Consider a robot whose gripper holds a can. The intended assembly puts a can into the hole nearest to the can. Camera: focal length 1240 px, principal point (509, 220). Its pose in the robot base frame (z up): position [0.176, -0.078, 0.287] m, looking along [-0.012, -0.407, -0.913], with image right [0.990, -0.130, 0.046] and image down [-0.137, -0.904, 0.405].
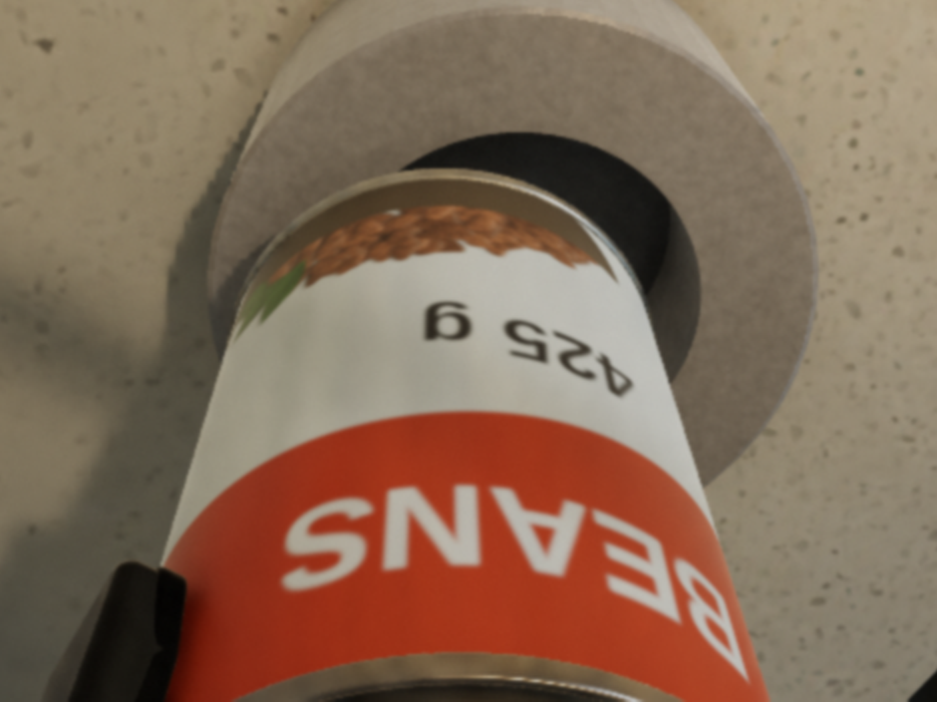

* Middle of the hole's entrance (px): (516, 307)
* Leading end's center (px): (443, 364)
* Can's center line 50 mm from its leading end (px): (444, 549)
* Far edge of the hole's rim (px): (522, 462)
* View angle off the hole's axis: 28°
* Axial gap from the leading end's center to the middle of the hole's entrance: 33 mm
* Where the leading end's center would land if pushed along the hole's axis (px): (443, 279)
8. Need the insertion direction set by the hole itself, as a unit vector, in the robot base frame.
[0.00, 0.00, -1.00]
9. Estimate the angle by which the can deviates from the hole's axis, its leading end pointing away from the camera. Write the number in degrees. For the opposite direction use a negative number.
-1
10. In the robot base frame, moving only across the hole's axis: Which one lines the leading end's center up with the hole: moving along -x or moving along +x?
+x
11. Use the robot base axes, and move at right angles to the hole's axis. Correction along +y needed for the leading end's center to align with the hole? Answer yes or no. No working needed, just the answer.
No
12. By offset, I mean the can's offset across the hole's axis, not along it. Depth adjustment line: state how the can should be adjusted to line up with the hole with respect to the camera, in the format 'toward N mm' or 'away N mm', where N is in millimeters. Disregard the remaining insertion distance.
away 7 mm
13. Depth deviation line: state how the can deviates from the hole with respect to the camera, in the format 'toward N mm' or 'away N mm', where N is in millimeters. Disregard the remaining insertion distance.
toward 7 mm
